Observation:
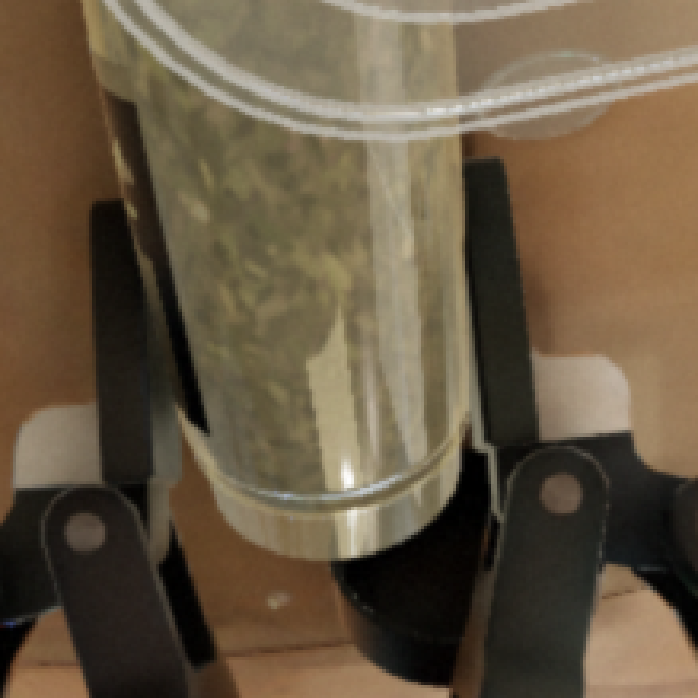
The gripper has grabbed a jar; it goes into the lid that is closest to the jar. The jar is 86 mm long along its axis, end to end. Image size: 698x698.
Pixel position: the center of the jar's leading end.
[335, 465]
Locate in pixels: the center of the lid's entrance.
[468, 536]
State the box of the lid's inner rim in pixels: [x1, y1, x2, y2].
[337, 451, 599, 638]
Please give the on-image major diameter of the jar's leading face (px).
248
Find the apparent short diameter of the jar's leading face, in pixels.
172
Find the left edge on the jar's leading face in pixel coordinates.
[213, 473]
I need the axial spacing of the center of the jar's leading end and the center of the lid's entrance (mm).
16.1
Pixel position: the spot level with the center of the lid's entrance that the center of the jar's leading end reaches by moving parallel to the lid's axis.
[345, 536]
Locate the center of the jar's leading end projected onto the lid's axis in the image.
[466, 464]
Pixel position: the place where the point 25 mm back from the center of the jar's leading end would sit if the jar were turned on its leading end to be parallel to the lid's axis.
[317, 333]
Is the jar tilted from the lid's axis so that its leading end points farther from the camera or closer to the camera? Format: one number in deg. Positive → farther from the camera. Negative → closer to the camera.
4
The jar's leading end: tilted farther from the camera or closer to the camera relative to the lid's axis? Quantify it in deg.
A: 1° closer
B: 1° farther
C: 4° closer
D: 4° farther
D
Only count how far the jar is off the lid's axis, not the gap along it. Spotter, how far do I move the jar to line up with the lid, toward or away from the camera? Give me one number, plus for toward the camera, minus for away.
+2.7 mm
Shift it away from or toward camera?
Toward
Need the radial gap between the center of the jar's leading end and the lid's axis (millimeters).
19.9
